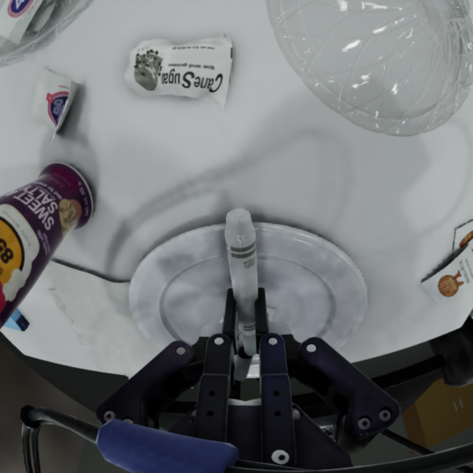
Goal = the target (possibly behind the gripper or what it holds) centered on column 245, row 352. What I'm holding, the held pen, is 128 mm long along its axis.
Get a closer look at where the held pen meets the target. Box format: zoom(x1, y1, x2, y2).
zoom(190, 310, 290, 410)
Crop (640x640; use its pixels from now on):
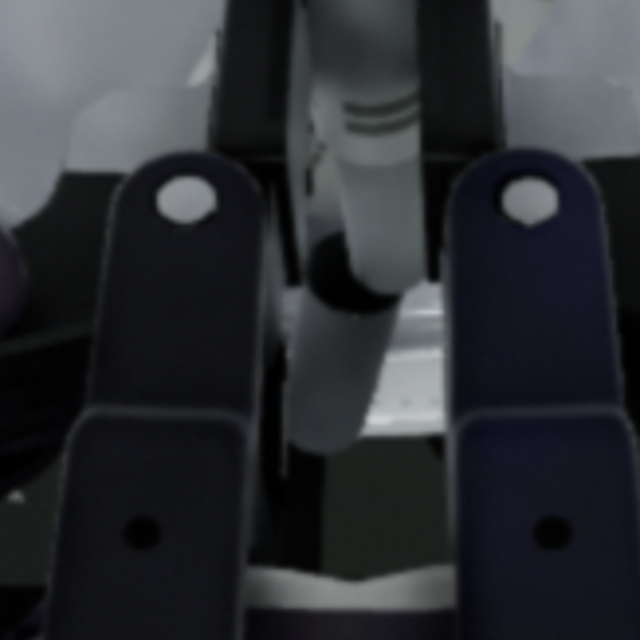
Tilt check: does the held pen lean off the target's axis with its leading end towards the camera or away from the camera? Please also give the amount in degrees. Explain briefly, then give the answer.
If it were straight, the held pen would be seen about 34° from end-on
It's seen about 27° from end-on
Its back end leans 34 - 27 = 7° towards the camera, so its leading end points away from the camera
=> away, 7°
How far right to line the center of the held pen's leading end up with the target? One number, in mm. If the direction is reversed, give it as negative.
-4.1
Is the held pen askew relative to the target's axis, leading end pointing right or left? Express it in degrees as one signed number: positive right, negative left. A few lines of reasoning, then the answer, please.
Leading end at (392, 257)
50 mm back along its center line: (372, 41)
If it were straight, that would be at (457, 4)
The difference has a component of 73.8 px left
At about 9.54 px/mm, that's 73.8 / 9.54 = 7.7 mm
Its back end leans asin(7.7 / 50) = 9° that way, so its leading end points right
=> 9
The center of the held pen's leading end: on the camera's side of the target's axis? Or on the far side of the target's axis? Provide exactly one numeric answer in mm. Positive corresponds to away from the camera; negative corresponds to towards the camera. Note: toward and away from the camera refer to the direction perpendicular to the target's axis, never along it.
-5.2
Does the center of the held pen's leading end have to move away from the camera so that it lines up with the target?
yes
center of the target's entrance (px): (356, 272)
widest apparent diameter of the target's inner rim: 101 px
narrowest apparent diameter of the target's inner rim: 82 px
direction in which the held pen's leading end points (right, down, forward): [0.09, 0.80, 0.59]
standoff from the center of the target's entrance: 13.5 mm
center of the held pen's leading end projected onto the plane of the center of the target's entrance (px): (378, 309)
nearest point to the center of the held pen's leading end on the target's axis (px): (369, 218)
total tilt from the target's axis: 12°
